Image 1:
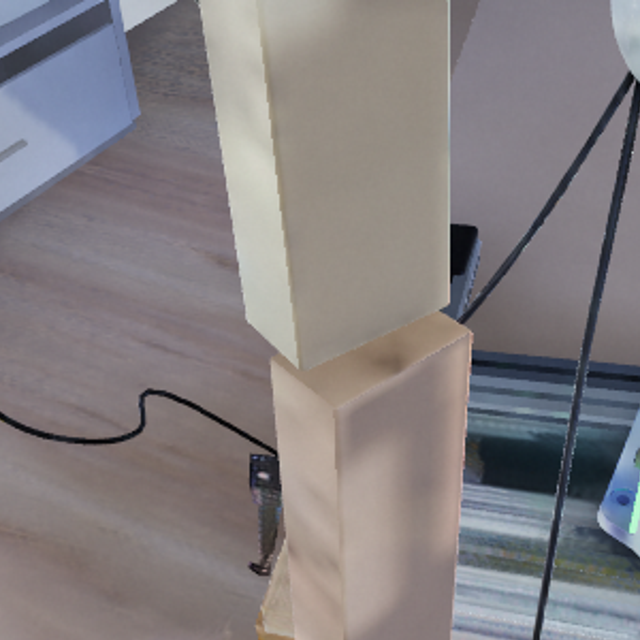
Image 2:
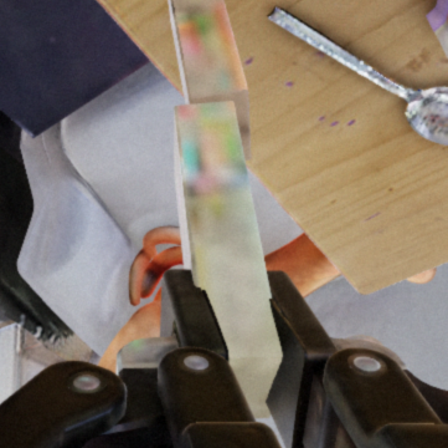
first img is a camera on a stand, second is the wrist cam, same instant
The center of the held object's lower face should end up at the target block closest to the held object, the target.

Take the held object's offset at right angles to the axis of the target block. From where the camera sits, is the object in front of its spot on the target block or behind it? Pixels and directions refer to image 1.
behind
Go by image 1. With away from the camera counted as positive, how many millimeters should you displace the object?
-4.2 mm
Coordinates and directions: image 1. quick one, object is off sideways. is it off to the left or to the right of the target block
to the left
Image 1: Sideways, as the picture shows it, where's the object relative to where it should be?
Too far left
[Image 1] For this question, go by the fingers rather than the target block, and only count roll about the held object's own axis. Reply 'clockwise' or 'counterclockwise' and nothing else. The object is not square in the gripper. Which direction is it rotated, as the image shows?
counterclockwise
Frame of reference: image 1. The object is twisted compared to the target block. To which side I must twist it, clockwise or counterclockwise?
Counterclockwise
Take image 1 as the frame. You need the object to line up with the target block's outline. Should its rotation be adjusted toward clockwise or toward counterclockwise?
It should be adjusted toward counterclockwise.
